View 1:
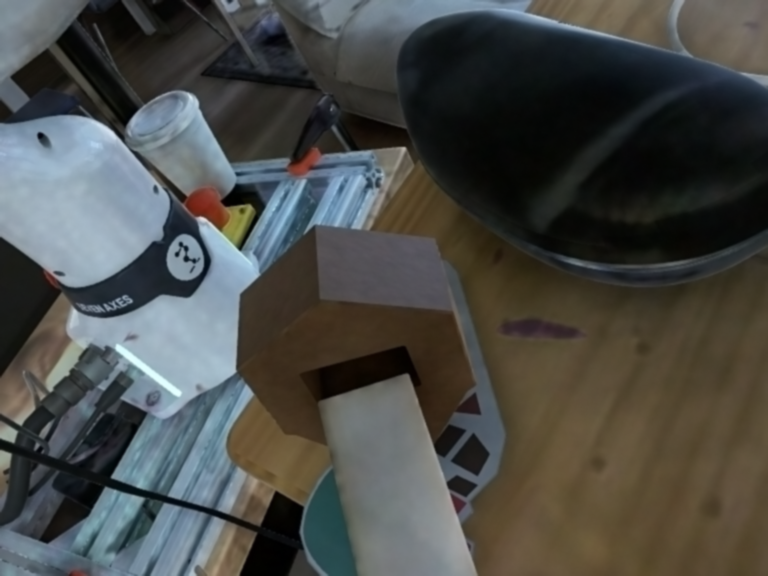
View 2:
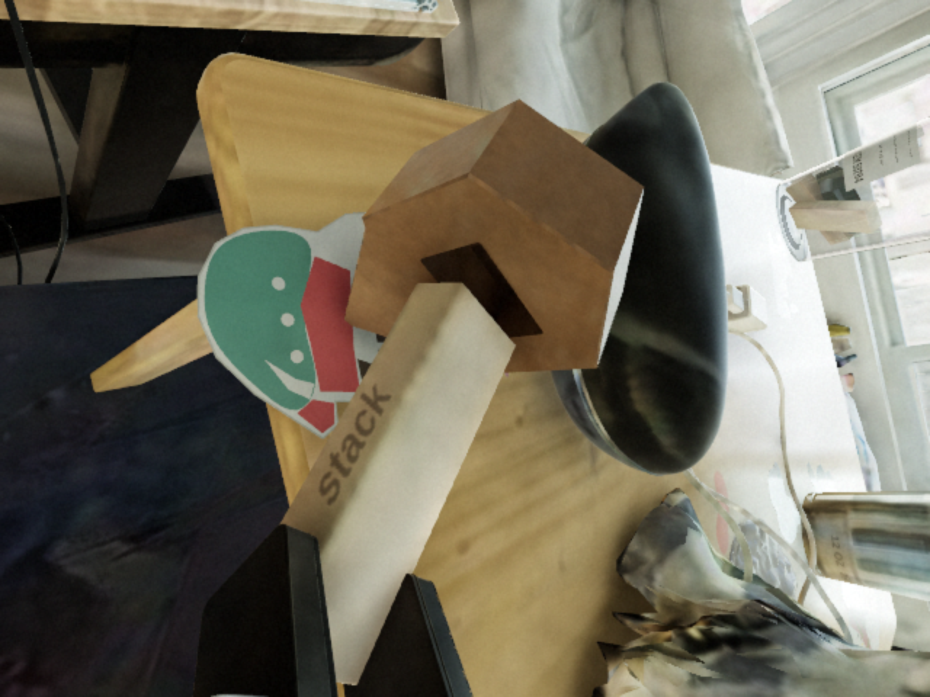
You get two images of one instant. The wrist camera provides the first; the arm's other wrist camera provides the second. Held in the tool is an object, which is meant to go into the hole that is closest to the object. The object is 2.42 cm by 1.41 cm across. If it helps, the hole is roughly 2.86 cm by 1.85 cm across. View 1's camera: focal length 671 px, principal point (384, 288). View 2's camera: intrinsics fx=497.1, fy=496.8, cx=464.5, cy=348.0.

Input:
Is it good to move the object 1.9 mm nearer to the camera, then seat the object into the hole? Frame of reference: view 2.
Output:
Not yet. Swing the object's tail end 10° nearer to the camera, pivoting on its leading end. Turn it 6° anticlockwise, as seen from its tail end. Then make that move, and slide it straight in.
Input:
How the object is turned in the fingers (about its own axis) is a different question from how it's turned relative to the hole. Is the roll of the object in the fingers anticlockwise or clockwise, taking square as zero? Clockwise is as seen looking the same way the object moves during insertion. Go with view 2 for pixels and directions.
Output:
Clockwise
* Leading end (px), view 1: (367, 398)
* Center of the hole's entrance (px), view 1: (361, 379)
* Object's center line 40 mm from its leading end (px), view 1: (410, 550)
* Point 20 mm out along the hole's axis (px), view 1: (369, 446)
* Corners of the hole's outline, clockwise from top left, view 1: (298, 373), (405, 345), (422, 385), (322, 411)
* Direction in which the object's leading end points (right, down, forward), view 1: [-0.26, -0.75, 0.61]
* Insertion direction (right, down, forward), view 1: [-0.11, -0.71, 0.69]
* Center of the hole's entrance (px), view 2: (482, 297)
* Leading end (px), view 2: (468, 314)
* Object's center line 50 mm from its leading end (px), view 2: (362, 522)
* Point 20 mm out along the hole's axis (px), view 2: (446, 363)
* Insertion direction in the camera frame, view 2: [0.40, -0.76, 0.51]
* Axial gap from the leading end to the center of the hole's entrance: 4.9 mm
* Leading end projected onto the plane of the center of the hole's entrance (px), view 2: (476, 299)
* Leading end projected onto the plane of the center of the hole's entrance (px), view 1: (365, 383)
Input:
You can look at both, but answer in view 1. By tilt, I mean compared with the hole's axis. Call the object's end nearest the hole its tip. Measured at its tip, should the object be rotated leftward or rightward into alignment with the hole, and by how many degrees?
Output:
Rightward, 8°
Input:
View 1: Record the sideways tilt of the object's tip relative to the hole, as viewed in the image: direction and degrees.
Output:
Left, 8°
